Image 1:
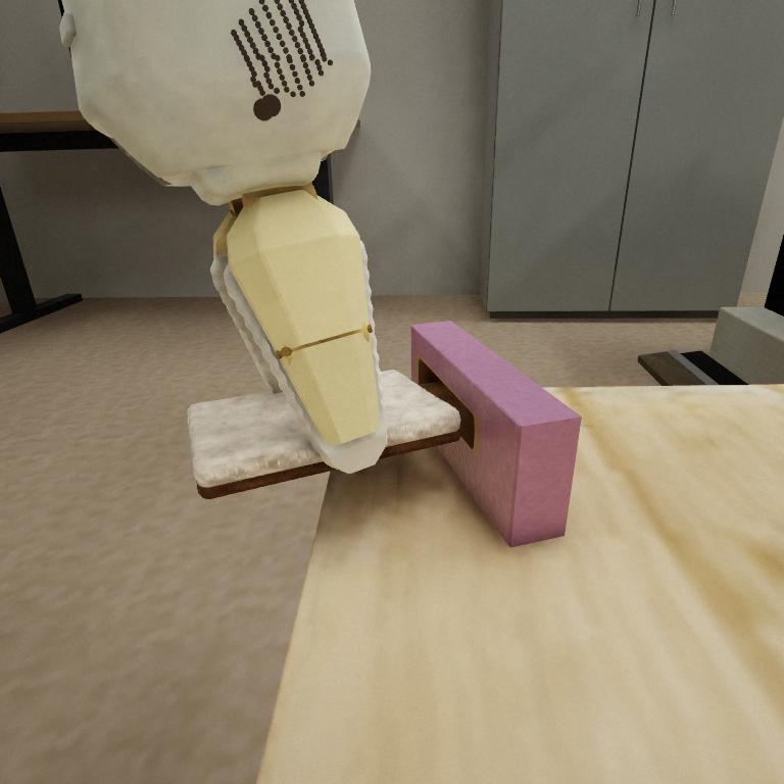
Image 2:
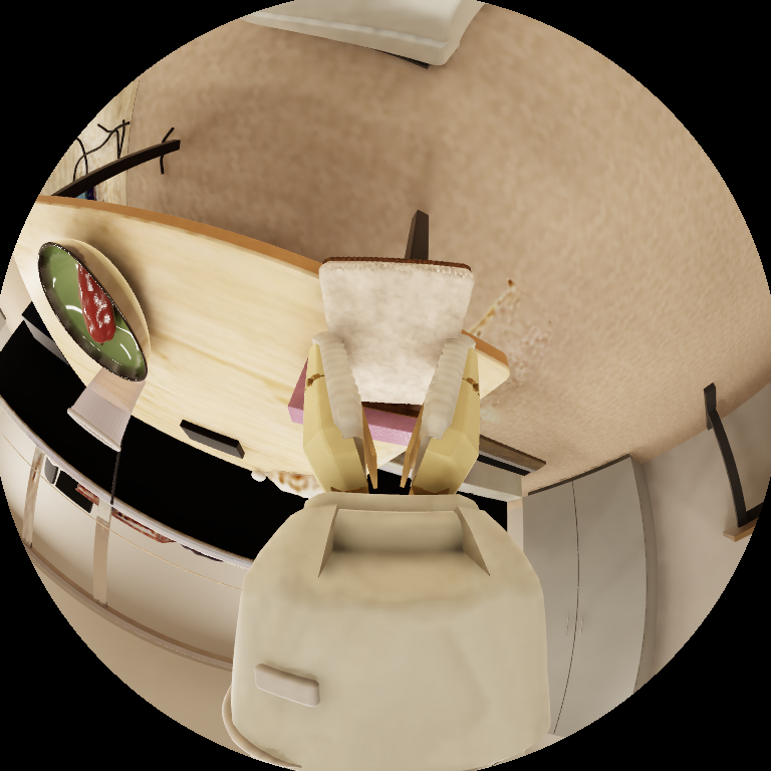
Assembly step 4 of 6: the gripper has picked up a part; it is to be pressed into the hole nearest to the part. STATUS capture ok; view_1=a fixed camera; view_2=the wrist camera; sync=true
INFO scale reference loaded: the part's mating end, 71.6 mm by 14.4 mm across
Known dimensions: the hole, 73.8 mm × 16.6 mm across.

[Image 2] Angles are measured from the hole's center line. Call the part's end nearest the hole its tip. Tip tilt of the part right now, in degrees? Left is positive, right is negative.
-7°

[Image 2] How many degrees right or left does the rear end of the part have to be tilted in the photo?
7° right.

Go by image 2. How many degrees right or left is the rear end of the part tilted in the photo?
7° left.

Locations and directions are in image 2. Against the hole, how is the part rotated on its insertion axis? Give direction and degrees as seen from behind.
Anticlockwise 6°

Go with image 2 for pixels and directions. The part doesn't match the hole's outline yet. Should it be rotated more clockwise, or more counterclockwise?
It should be rotated more clockwise.
